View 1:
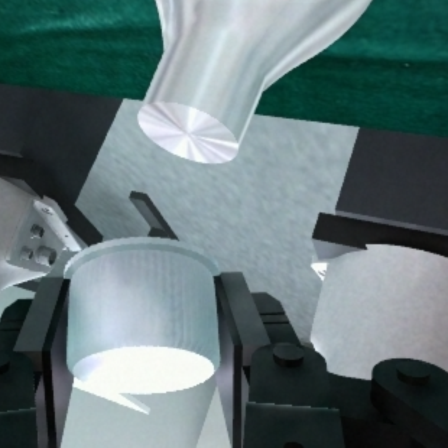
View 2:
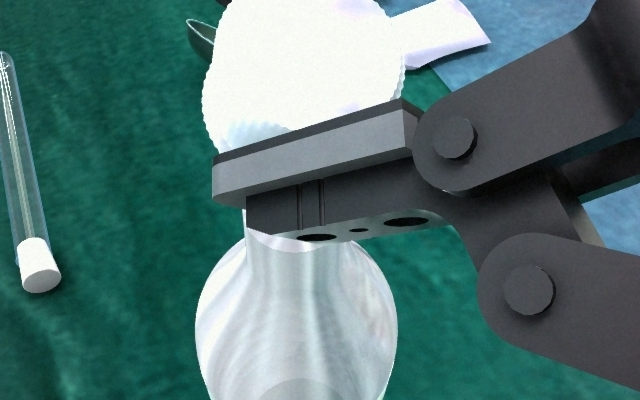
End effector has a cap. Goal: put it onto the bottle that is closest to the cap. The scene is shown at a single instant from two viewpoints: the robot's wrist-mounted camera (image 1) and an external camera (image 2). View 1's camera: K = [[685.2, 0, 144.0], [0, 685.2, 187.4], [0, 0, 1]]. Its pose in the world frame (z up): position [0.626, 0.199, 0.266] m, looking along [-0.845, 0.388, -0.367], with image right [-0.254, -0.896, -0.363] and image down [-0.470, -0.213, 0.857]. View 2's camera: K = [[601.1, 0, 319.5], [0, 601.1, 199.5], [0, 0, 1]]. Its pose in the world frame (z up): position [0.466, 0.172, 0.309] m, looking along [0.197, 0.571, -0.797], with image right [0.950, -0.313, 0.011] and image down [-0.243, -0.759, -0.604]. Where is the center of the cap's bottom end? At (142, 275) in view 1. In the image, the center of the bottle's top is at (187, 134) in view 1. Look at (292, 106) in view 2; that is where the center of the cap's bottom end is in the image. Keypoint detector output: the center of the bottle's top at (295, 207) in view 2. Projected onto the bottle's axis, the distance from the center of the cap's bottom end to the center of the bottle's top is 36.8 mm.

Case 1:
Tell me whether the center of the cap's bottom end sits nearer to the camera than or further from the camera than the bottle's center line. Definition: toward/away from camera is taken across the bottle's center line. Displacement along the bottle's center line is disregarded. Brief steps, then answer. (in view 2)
View 2: leading end at (292, 106), bottle at (295, 207)
View 1: leading end at (142, 275), bottle at (187, 134)
Let g be the gap along the axis, d the offset away from view 2's camera, and s the offset to the right in view 2
s ≈ 0.1 mm
In view 2 it looks 19.7 mm out along the axis: 0.59 g + 0.8 d = 19.7
In view 1 it looks 32.6 mm out along the axis: 0.89 g + 0.06 d - 0.45 s = 32.6
Solving: g = 36.9 mm, d = -2.6 mm
So: nearer
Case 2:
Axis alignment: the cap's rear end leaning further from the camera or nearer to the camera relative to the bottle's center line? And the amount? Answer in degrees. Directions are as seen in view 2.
22° nearer
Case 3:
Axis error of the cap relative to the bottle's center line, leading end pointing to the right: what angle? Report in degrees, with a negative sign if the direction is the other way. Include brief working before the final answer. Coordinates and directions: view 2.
Leading end at (292, 106)
20 mm back along its center line: (312, 56)
If it were straight, that would be at (289, 19)
The difference has a component of 21.6 px to the right
At about 6.04 px/mm, that's 21.6 / 6.04 = 3.6 mm
Its rear end leans asin(3.6 / 20) = 10° that way, so its leading end points to the left
So: -10
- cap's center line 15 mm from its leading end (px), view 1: (143, 339)
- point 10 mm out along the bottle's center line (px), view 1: (172, 169)
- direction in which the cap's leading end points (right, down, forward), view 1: [-0.01, -0.83, 0.56]
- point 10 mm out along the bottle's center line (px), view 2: (294, 181)
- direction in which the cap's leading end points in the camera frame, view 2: [-0.21, 0.26, 0.94]
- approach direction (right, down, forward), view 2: [-0.01, 0.60, 0.80]
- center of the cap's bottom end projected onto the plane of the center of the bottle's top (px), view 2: (296, 216)
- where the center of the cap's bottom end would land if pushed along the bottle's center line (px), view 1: (197, 138)
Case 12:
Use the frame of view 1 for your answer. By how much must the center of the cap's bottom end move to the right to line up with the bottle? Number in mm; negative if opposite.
-2.6
